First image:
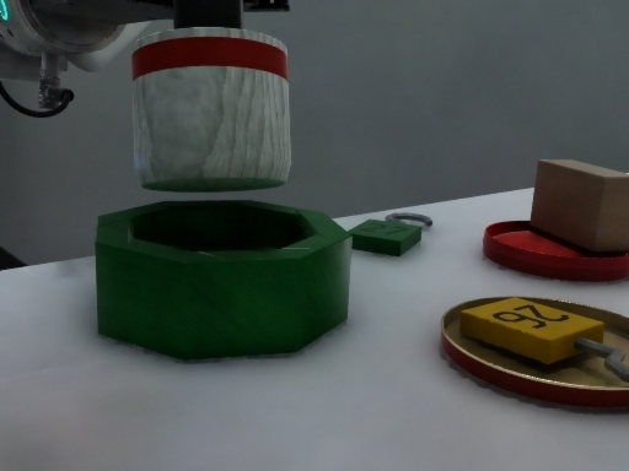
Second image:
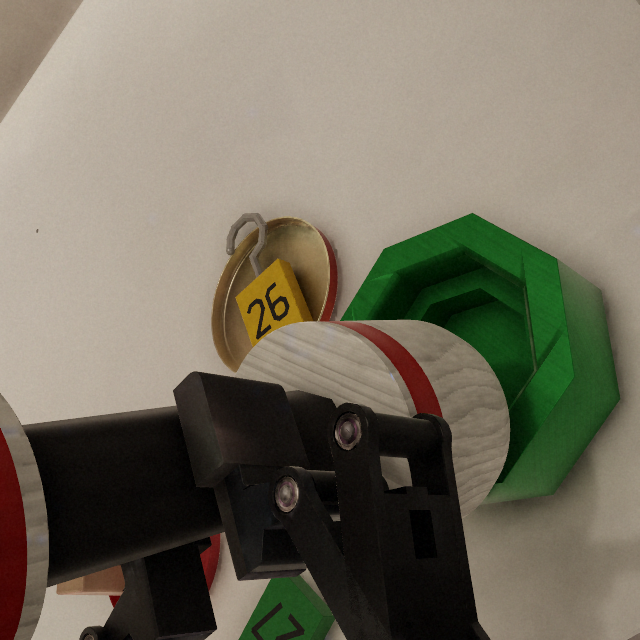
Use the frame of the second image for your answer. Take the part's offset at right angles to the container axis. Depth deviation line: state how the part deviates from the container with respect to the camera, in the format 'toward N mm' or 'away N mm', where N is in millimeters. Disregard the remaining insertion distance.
toward 10.0 mm
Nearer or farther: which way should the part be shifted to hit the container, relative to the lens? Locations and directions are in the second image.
Farther
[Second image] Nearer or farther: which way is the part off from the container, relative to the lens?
Nearer
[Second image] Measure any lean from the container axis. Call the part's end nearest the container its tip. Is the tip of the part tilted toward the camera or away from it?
away
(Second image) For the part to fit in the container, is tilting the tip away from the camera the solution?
No
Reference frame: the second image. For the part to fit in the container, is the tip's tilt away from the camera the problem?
Yes
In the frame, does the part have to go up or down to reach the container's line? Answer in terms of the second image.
It has to go up in the frame.
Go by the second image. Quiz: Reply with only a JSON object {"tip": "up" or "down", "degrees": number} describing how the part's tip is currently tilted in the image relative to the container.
{"tip": "up", "degrees": 14}
